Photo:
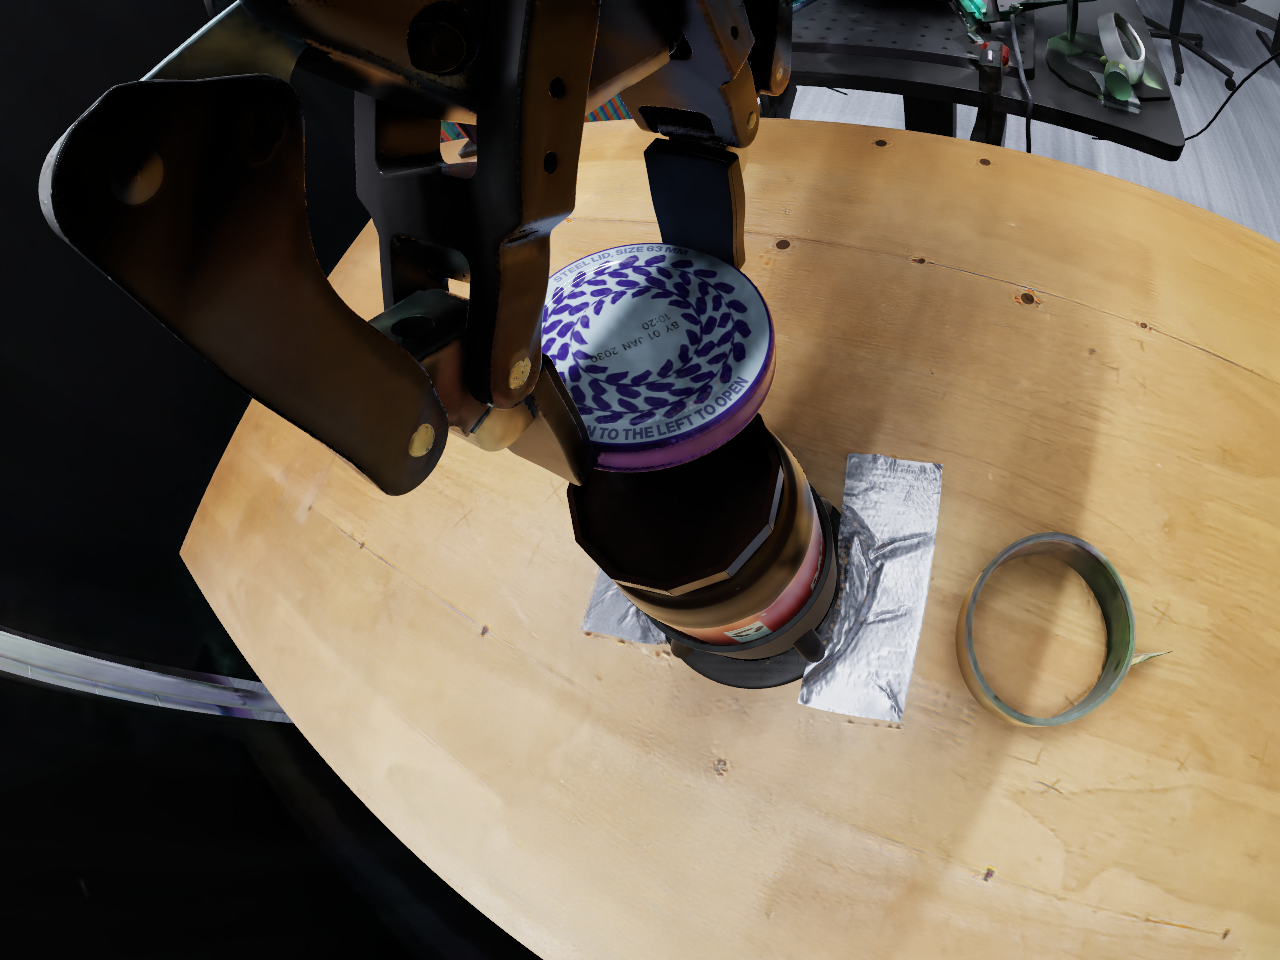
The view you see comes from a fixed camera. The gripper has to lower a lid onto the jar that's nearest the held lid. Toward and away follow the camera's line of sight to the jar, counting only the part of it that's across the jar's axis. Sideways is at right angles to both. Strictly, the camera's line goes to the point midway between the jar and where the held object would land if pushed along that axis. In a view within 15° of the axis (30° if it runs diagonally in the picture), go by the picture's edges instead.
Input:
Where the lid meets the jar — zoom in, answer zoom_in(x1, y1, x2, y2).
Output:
zoom_in(310, 100, 900, 690)
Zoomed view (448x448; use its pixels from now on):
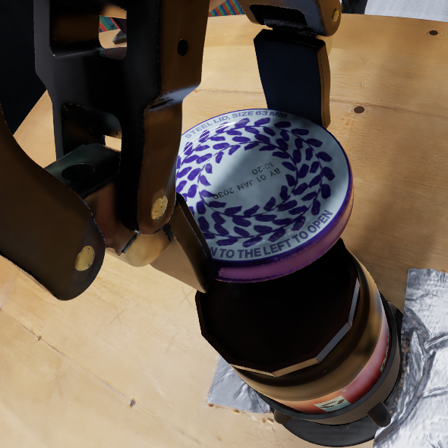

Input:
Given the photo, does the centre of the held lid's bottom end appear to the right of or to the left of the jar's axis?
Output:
right

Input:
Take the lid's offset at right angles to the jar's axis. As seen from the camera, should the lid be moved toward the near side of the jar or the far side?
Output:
near

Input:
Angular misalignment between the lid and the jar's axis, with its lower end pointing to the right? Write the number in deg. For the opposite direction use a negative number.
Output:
-13

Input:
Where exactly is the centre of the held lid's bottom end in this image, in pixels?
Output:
(250, 192)

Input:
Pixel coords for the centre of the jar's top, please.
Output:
(271, 287)

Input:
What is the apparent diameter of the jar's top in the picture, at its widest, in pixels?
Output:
168 px

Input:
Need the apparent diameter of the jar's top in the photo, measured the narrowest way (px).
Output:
147 px

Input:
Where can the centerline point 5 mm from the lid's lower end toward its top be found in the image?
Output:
(248, 182)

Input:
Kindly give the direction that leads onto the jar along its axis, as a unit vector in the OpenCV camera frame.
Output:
[0.36, 0.37, 0.86]

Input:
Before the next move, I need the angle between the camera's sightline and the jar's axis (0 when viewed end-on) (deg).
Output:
29°

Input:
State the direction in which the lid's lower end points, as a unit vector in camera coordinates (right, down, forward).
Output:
[0.13, 0.45, 0.88]

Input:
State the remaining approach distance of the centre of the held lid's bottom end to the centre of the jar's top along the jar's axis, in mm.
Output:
25.6 mm

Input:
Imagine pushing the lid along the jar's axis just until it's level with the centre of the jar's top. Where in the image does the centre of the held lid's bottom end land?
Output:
(275, 230)

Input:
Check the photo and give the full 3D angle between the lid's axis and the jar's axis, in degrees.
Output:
14°
